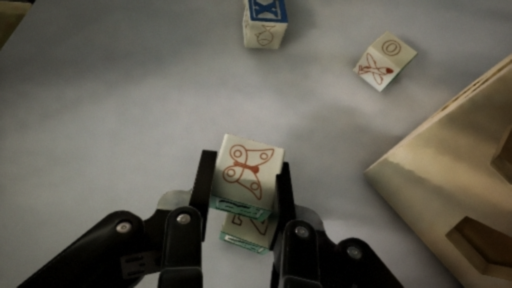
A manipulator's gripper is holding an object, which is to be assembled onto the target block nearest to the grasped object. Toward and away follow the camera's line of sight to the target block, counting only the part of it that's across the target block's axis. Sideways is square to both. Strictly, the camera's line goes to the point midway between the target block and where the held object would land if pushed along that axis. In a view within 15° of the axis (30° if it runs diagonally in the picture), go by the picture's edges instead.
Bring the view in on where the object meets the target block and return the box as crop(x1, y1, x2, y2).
crop(120, 68, 340, 288)
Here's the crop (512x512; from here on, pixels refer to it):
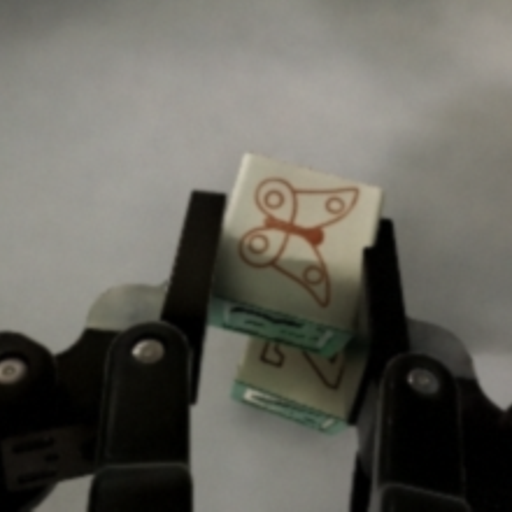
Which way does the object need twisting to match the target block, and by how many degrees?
Clockwise, 5°
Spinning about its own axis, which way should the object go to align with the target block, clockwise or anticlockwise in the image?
It should go clockwise.
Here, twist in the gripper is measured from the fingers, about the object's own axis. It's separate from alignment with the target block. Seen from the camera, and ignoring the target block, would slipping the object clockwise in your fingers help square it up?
No
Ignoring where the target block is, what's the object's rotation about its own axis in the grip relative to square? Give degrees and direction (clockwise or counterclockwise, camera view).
8° clockwise
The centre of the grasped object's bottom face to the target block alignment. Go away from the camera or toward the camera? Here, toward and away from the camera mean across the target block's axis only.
Toward
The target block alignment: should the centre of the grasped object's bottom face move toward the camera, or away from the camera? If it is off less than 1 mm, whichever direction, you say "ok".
Toward
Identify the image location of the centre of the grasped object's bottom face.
[284, 278]
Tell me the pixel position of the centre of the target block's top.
[315, 338]
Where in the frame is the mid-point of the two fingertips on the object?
[286, 239]
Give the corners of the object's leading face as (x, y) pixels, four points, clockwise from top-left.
[240, 202], [358, 234], [332, 359], [203, 325]
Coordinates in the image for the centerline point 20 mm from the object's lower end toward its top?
[294, 252]
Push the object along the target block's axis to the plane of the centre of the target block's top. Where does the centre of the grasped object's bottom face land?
[281, 285]
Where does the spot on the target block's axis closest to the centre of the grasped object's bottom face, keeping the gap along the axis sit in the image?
[319, 333]
